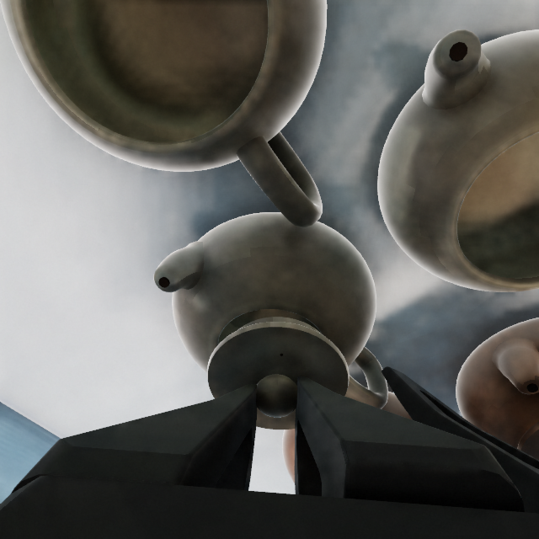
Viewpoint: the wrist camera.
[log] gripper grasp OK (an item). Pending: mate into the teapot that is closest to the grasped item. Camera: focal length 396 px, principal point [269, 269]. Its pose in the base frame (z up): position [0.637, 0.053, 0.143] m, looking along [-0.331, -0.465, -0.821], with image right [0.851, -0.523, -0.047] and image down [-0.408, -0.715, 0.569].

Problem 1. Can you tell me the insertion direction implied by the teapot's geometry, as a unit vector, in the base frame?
[0.00, 0.00, -1.00]

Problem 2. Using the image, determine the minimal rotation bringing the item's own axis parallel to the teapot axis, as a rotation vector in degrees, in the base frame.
[4, -2, 0]

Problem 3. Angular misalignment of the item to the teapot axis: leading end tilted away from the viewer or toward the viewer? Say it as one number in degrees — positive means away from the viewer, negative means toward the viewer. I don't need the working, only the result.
5

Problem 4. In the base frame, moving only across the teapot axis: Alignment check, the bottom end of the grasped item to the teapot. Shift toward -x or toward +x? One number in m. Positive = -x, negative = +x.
0.005

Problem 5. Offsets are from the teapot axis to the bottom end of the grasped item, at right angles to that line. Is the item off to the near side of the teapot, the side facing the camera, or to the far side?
near

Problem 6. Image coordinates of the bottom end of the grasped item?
[278, 359]

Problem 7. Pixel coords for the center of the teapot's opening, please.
[271, 352]

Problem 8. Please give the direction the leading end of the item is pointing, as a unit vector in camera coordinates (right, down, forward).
[0.05, -0.49, 0.87]

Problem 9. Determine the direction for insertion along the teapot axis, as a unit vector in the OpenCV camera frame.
[0.05, -0.57, 0.82]

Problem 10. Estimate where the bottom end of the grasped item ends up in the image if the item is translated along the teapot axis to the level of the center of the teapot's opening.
[279, 341]
